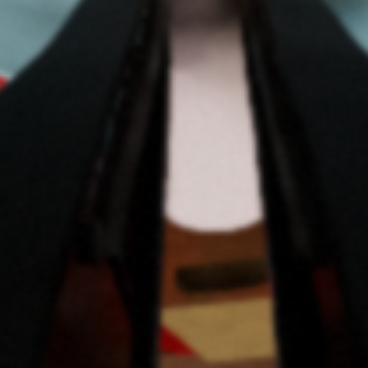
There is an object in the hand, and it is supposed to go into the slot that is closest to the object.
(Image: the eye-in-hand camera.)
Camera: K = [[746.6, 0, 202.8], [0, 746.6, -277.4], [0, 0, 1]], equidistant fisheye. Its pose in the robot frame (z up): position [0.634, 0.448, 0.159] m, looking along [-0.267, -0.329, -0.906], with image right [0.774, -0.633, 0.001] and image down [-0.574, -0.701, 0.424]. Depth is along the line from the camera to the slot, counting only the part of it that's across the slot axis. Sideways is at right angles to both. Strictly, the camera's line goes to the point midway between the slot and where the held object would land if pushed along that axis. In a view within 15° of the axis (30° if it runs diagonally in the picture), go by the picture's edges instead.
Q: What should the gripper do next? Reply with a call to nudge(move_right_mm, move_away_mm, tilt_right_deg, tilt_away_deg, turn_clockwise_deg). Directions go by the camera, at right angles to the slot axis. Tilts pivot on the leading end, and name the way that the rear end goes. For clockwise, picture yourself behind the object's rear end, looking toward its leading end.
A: nudge(-6.2, -0.3, -11, 11, 0)

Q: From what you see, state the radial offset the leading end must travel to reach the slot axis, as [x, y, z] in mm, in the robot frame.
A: [-4.8, 2.0, 3.4]

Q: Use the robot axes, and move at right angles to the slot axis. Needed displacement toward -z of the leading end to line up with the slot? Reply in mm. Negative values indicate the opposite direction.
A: -3.4

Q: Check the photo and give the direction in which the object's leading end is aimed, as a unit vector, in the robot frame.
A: [-0.60, -0.80, -0.07]
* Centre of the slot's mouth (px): [224, 276]
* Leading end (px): [217, 225]
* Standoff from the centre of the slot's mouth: 23.1 mm
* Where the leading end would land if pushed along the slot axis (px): [244, 262]
